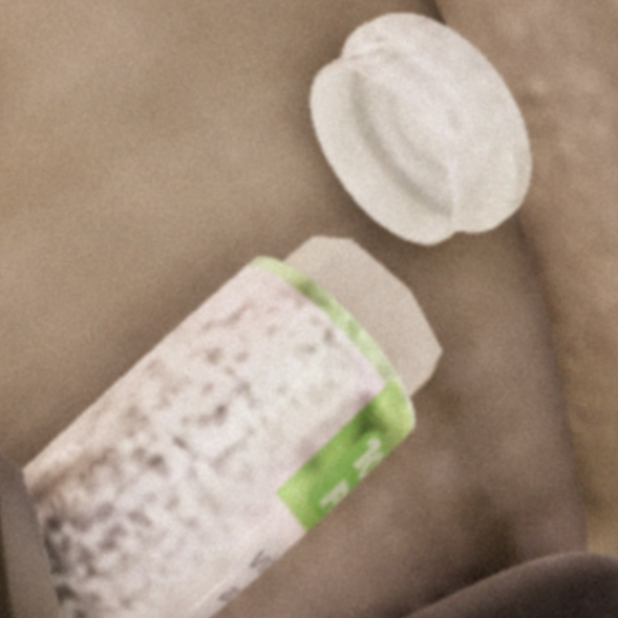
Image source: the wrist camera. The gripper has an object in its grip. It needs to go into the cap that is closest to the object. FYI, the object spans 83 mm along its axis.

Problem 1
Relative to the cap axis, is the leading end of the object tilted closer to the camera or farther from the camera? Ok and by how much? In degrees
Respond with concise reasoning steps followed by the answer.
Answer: If it were straight, the object would be seen about 69° from end-on
It's seen about 69° from end-on
Its tail end leans 69 - 69 = 0°
=> 0 degrees
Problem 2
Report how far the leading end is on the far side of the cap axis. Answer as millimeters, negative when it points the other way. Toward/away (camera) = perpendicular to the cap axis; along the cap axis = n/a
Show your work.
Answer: Leading end at (373, 306), cap at (378, 157)
Gap along the axis ≈ 13.4 mm
Pushed straight in, it lands at (444, 252)
Its miss has a component of 1.7 px farther from the camera
Scale that way ≈ 3.55 px/mm
Offset = 1.7 / 3.55 = 0.5 mm
=> 0.5
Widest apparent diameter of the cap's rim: 199 px
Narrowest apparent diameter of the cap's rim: 98 px
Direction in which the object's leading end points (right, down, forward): [0.75, -0.66, 0.05]
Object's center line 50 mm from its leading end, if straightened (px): (59, 539)
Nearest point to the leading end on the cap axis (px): (303, 206)
